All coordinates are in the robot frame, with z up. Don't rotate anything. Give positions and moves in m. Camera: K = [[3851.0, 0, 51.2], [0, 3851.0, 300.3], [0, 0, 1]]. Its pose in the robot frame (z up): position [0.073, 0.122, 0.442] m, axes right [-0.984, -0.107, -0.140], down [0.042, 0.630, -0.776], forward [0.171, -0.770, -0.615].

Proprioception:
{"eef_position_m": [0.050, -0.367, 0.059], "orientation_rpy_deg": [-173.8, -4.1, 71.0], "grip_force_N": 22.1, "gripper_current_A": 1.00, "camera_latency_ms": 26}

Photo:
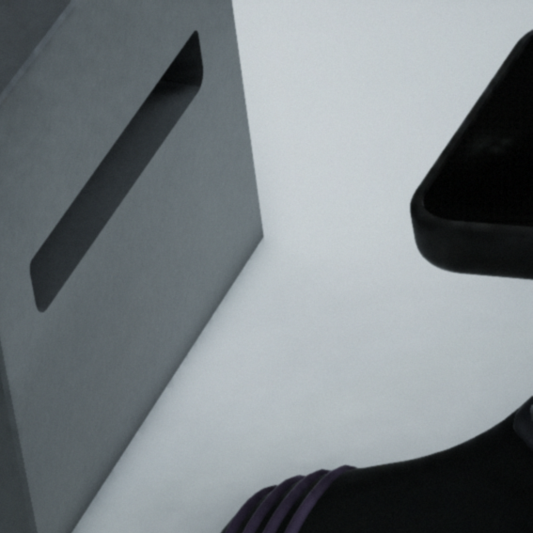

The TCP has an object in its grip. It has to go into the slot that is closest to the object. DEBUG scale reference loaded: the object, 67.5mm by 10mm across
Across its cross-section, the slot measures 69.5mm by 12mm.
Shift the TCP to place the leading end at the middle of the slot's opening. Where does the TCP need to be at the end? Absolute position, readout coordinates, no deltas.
[0.111, -0.378, 0.047]

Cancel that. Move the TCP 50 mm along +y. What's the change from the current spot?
[0.000, 0.050, 0.000]

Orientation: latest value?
[-173.8, -4.1, 71.0]
